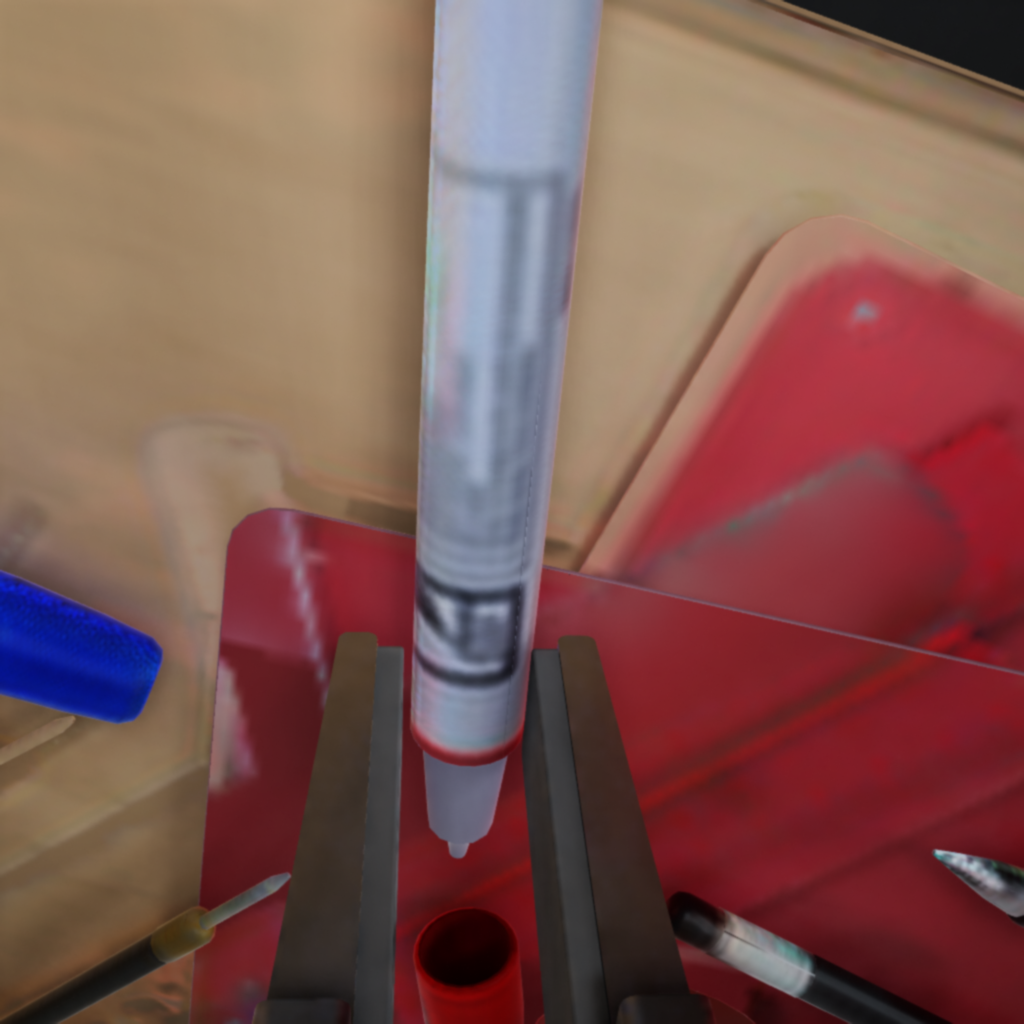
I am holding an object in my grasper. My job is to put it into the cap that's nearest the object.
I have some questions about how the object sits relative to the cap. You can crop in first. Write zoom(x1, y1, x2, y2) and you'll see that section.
zoom(260, 554, 730, 1024)
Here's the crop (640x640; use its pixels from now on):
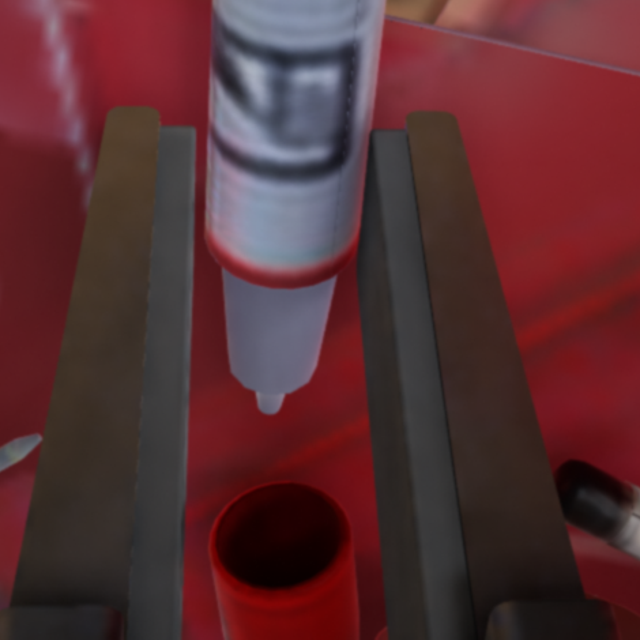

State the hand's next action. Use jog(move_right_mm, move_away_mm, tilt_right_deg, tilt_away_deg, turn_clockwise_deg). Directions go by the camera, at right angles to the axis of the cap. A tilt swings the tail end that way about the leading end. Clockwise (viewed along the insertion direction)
jog(-0.4, 3.0, -8, 6, 0)
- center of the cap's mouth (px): (280, 535)
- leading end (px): (269, 405)
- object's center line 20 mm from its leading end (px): (281, 266)
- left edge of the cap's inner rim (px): (218, 543)
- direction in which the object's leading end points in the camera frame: [-0.09, 0.83, 0.55]

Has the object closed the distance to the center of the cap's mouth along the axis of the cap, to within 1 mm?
no
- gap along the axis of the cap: 22.9 mm
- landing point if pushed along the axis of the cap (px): (286, 556)
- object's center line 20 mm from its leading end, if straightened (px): (252, 254)
